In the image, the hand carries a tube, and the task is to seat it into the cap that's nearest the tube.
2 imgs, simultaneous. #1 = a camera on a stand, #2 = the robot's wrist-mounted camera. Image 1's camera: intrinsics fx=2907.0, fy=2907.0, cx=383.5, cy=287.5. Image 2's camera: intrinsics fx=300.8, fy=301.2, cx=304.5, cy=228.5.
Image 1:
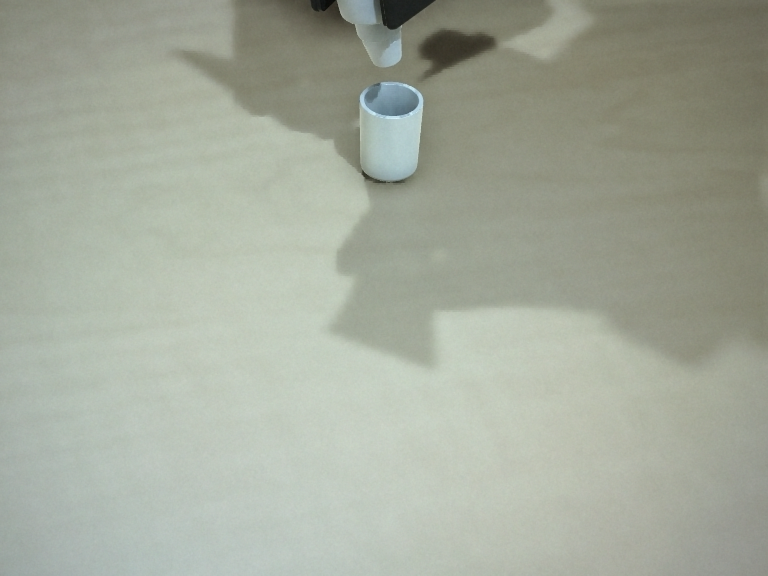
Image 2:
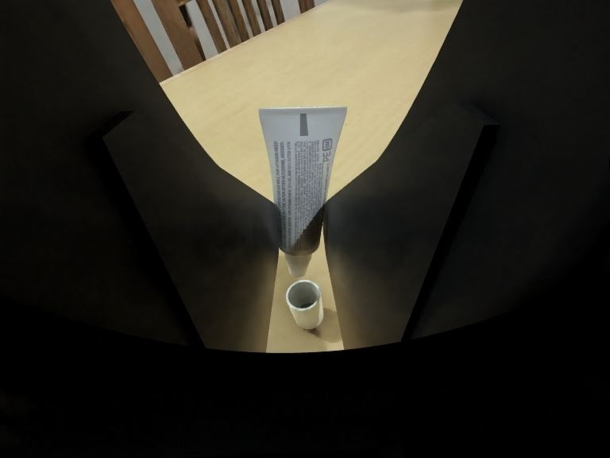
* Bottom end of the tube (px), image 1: (387, 60)
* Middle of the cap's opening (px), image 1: (391, 100)
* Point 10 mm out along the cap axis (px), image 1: (392, 64)
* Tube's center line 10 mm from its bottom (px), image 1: (378, 25)
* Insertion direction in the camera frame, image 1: [-0.02, 0.78, 0.62]
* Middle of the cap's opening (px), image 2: (303, 294)
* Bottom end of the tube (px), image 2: (297, 272)
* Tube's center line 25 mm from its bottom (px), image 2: (299, 222)
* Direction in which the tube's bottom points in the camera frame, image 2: [-0.04, 0.79, 0.61]
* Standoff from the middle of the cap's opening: 12.7 mm
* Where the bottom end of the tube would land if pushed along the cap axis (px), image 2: (302, 289)
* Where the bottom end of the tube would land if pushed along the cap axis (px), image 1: (386, 105)

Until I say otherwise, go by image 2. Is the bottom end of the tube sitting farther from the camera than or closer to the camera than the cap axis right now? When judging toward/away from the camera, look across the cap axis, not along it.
Farther

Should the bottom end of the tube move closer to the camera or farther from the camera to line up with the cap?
Closer

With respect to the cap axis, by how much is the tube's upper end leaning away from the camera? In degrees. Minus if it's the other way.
6

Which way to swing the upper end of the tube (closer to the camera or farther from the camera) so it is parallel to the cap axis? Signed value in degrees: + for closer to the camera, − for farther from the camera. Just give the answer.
6

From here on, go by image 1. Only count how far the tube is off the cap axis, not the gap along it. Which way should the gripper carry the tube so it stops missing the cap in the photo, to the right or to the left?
It should carry it to the right.

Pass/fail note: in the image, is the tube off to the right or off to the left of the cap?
Off to the left
